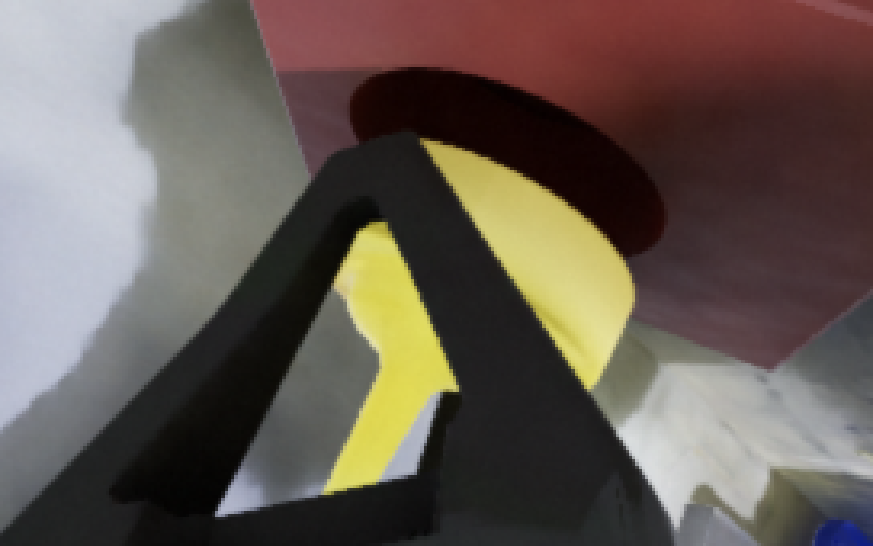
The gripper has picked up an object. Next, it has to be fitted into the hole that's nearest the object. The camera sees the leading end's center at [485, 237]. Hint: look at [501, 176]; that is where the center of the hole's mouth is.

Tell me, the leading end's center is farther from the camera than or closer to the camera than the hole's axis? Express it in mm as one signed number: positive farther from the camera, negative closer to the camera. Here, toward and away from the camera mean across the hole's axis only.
+6.7
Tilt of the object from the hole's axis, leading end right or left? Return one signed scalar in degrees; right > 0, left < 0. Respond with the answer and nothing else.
+5
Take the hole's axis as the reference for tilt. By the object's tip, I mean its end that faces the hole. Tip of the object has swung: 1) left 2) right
2
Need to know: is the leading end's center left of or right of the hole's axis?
Right
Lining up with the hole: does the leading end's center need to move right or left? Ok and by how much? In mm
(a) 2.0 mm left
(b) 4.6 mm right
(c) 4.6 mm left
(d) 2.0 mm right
a
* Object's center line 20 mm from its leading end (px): [432, 333]
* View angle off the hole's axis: 63 deg
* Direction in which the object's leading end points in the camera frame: [0.44, -0.76, 0.48]
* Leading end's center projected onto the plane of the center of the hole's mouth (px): [504, 195]
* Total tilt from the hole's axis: 5 deg
